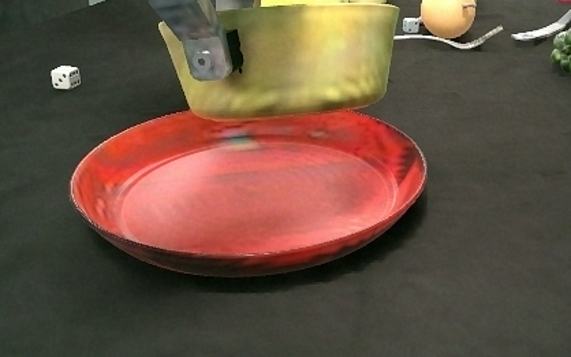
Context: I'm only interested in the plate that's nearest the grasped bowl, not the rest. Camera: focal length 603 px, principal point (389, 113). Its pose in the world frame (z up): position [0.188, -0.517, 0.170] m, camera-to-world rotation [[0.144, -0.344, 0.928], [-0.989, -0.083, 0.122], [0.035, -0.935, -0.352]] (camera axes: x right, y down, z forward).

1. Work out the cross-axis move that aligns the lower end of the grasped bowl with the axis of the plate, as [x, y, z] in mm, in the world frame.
[12.6, 24.0, 0.0]
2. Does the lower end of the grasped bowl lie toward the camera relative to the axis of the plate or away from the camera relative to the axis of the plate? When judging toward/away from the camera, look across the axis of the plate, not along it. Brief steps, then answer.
Bottom at (291, 112), plate at (258, 159)
Gap along the axis ≈ 35.0 mm
Pushed straight in, it lands at (293, 173)
Its miss has a component of 15.6 px toward the camera
Scale that way ≈ 0.79 px/mm
Offset = 15.6 / 0.79 = 19.7 mm
Answer: Toward
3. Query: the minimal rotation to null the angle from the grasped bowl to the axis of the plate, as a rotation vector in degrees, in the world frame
[9, -15, 0]
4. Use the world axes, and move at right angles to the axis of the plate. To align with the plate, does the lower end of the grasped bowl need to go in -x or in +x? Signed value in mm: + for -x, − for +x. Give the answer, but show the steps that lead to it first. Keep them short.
Move right ≈ -18.5 mm, along [0.33, -0.94, 0.00]
Move away from the camera ≈ 19.8 mm, along [0.94, 0.33, 0.00]
x: -18.5 × 0.33 + 19.8 × 0.94 = 12.5 mm
Answer: -12.5
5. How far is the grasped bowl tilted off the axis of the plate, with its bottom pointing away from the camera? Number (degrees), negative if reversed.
-17
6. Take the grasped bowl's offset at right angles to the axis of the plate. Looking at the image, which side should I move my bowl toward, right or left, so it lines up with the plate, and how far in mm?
Left, 18.5 mm
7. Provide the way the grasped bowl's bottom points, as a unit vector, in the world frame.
[-0.26, -0.15, -0.95]
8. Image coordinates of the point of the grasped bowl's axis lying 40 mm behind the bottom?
(284, 34)
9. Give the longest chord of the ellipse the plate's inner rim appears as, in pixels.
350 px
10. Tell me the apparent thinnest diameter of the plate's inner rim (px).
148 px
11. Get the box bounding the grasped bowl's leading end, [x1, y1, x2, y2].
[203, 103, 376, 122]
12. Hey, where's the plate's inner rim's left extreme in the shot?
(79, 167)
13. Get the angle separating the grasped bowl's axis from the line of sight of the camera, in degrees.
86 degrees
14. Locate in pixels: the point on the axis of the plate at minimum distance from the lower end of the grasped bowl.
(255, 100)
